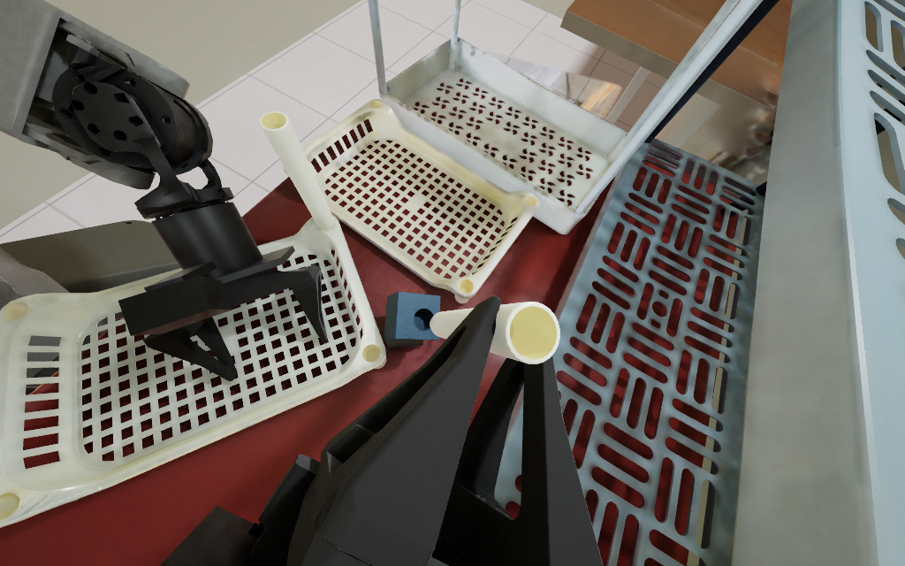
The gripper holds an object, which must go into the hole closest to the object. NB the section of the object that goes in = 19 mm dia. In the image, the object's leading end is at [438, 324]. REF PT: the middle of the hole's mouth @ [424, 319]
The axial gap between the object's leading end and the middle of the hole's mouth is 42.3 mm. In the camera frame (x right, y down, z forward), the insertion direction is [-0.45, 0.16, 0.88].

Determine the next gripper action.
Tilt the object's back end 12.0 degrees away from the camera, pivoting on its leading end. Shift the object 5.2 mm up in the image and 4.4 mm away from the camera. Then push it straight in.
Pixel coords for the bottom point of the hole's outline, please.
[425, 330]
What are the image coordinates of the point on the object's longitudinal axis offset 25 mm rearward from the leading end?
[446, 324]
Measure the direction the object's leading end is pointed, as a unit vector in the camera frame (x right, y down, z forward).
[-0.26, 0.12, 0.96]
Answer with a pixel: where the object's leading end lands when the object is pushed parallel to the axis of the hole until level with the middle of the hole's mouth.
[420, 325]
